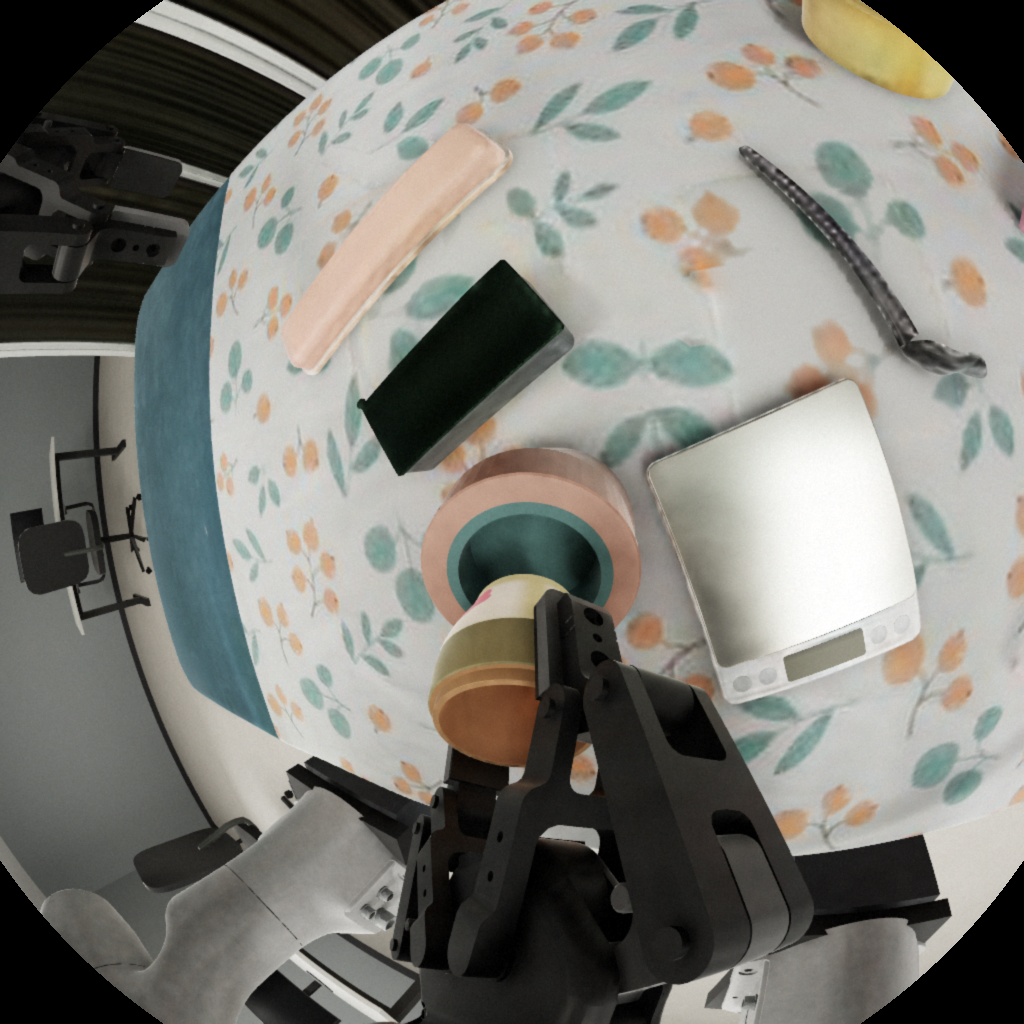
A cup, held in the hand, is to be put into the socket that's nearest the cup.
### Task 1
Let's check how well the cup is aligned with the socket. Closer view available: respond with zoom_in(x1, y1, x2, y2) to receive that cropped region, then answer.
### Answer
zoom_in(370, 400, 710, 740)
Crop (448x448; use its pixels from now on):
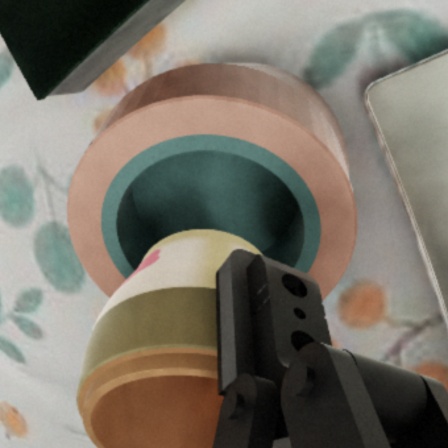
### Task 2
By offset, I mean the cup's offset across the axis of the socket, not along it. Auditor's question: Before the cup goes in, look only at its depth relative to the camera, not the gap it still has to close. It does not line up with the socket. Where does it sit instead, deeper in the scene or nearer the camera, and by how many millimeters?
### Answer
Deeper in the scene, 10.5 mm
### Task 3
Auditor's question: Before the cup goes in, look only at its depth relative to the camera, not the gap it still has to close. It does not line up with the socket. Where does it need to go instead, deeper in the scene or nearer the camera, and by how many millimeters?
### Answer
Nearer the camera, 10.5 mm
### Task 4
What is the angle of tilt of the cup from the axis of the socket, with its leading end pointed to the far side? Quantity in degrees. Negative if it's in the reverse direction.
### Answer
-2
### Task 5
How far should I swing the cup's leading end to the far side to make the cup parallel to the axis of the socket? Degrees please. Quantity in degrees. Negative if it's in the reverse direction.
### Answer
2
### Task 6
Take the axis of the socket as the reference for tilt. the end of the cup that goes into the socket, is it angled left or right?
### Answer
left
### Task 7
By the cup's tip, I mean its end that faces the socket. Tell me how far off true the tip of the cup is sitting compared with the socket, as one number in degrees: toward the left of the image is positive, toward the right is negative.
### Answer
2°
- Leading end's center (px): (205, 280)
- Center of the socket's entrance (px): (209, 235)
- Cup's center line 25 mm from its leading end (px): (199, 341)
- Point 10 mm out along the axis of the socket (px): (206, 255)
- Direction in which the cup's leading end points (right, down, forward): [0.09, -0.48, 0.88]
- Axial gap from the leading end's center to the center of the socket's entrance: 8.9 mm
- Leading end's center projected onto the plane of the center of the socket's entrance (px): (208, 262)
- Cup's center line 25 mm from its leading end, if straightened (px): (197, 338)
